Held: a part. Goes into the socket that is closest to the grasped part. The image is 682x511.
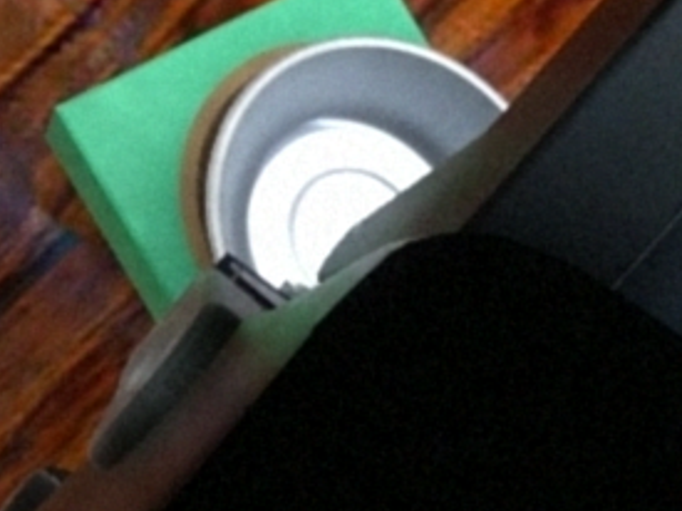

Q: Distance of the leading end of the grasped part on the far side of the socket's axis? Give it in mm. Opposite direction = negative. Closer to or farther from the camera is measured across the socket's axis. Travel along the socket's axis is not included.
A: -3.5
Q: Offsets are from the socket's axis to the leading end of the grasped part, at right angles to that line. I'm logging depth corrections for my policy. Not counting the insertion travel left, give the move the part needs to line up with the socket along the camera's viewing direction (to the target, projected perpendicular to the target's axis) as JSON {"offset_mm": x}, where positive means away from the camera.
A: {"offset_mm": 3.5}
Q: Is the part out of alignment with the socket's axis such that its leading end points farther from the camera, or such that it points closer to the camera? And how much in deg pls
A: 1 deg farther
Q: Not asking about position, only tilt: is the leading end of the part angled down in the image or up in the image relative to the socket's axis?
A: Down
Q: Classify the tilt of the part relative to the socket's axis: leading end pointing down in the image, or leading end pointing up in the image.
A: Down
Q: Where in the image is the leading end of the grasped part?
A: [355, 236]
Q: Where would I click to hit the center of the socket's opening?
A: [336, 194]
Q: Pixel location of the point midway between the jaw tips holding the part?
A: [294, 350]
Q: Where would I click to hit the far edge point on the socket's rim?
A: [450, 161]
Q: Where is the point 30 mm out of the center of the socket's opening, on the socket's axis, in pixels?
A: [404, 169]
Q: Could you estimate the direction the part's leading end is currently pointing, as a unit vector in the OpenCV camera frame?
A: [-0.29, 0.32, 0.90]
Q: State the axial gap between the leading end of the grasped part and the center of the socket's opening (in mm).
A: 9.1
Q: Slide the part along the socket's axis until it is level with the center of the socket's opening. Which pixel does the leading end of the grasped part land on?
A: [336, 241]
